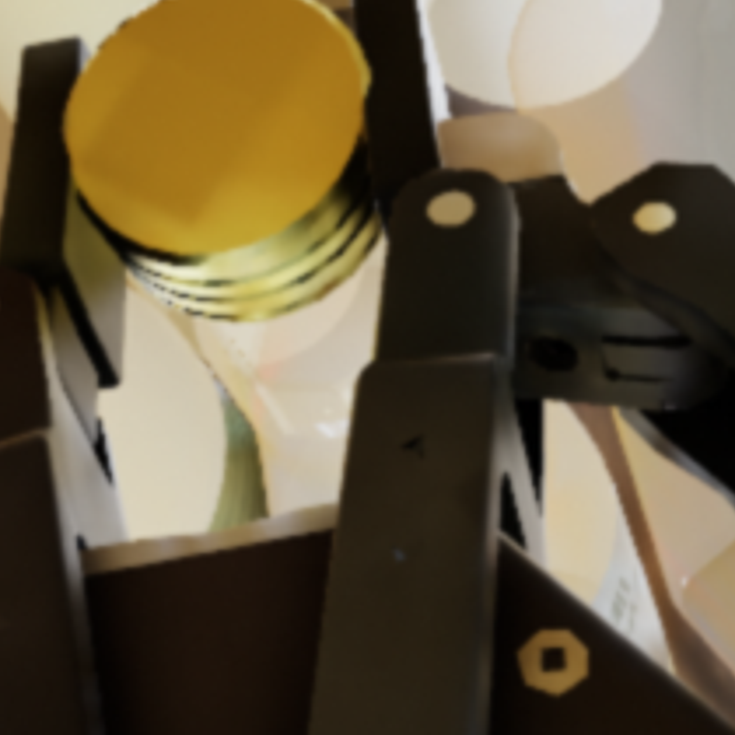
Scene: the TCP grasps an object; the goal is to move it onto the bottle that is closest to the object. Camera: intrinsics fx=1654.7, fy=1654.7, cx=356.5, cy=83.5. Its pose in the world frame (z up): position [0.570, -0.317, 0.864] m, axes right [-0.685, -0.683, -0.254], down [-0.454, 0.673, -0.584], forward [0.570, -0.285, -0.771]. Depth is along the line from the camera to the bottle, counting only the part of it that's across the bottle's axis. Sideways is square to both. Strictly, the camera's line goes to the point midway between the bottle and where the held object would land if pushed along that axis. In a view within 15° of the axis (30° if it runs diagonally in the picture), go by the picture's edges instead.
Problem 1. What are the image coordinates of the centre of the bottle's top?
x=315, y=289
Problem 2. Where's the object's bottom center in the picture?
x=252, y=182
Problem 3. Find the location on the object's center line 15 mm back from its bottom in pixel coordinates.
x=219, y=124
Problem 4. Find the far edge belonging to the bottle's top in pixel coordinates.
x=265, y=199
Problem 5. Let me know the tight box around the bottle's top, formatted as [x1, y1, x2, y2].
[192, 182, 441, 406]
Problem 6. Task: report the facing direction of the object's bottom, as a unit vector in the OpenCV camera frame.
[0.18, 0.47, 0.87]
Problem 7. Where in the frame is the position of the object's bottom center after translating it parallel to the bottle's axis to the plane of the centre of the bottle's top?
x=306, y=279
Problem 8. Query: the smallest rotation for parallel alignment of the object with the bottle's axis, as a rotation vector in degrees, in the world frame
[3, 9, 0]
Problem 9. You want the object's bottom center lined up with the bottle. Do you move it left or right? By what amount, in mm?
Right, 0.3 mm
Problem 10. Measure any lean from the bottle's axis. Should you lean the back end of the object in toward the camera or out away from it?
away
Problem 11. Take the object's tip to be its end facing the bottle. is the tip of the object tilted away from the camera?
yes
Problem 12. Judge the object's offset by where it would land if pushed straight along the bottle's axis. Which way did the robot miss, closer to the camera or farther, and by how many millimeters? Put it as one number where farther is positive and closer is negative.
+2.0 mm
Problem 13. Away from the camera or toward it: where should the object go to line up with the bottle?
Toward it
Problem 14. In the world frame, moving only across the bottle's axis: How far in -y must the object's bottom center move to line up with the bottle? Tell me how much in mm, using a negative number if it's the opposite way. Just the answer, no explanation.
-0.3
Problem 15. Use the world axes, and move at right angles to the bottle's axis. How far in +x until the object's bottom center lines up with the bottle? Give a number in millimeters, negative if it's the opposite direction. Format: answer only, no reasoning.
-2.0
